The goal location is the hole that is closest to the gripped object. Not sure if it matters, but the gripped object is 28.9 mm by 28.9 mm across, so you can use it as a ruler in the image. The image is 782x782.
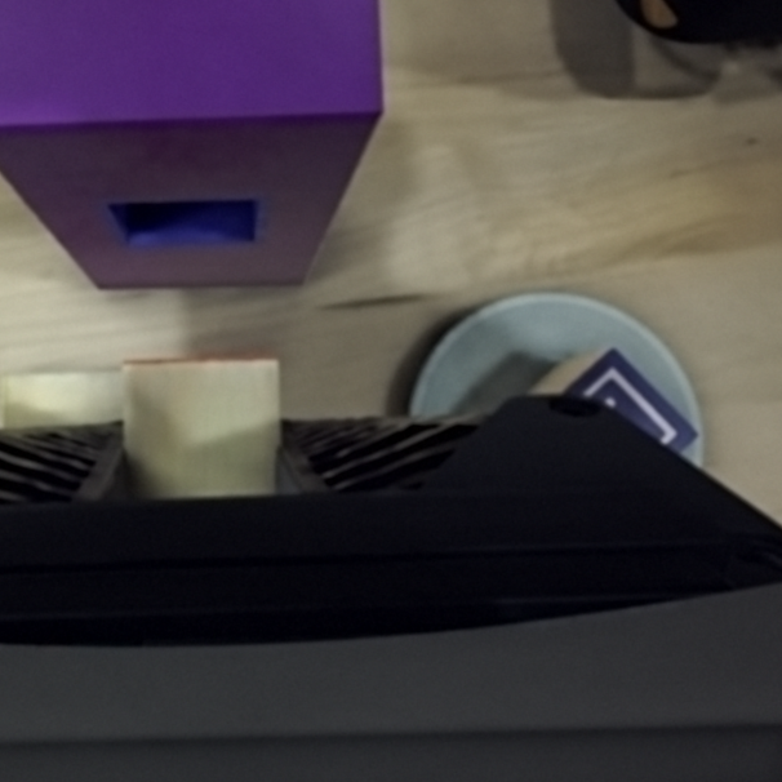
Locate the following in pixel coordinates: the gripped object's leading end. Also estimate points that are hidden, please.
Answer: (200, 364)

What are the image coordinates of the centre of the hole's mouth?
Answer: (187, 224)

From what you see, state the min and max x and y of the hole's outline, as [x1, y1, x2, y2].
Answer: [106, 199, 260, 245]

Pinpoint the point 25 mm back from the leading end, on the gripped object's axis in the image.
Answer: (203, 487)

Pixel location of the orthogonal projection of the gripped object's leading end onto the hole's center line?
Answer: (189, 366)

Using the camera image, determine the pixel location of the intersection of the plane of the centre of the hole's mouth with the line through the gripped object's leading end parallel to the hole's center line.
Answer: (198, 219)

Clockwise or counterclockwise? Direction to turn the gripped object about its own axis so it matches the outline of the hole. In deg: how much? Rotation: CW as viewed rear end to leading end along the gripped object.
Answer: Counterclockwise, 2.5 deg

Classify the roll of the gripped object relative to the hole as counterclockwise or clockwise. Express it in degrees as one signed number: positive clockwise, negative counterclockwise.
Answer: 2.5

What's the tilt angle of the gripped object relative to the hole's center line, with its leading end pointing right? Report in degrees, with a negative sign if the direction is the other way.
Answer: -0.9

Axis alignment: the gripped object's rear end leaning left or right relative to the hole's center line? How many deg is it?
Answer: Right, 0.9 deg

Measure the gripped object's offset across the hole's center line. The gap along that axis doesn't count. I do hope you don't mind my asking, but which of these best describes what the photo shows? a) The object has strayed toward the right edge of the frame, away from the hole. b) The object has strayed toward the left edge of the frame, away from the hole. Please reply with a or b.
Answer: a

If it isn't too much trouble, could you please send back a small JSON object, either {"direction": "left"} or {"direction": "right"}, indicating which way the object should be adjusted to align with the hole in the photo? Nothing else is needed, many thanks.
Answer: {"direction": "left"}

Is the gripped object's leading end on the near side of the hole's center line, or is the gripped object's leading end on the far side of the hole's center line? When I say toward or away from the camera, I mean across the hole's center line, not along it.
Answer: Near side
